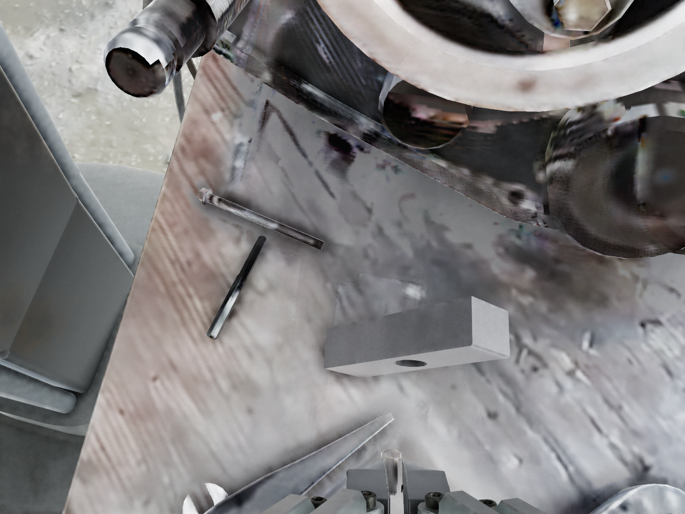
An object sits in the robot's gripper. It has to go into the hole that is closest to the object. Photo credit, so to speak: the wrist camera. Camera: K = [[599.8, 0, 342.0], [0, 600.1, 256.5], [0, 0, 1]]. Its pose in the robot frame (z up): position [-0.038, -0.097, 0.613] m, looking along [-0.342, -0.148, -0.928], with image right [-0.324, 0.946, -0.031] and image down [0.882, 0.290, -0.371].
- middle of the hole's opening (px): [410, 363]
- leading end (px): [391, 449]
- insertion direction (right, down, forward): [0.06, -0.93, 0.37]
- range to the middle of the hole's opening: 24.3 cm
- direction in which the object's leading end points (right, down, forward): [0.04, -0.93, 0.36]
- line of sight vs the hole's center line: 78°

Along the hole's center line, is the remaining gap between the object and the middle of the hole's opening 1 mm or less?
no
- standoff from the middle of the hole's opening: 33 mm
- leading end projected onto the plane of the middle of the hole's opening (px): [393, 361]

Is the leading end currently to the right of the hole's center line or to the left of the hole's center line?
left

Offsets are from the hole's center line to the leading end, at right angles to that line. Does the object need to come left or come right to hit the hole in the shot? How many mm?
Right, 7 mm

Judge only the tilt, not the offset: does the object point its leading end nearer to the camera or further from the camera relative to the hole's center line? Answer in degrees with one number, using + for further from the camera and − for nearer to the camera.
-1

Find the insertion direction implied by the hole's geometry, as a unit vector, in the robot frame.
[-0.96, -0.26, 0.00]

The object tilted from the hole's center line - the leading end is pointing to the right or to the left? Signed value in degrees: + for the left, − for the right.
1

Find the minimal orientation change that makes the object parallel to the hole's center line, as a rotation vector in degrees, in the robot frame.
[0, -1, -1]

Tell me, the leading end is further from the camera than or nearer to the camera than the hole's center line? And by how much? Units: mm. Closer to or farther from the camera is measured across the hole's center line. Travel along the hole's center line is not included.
3 mm nearer
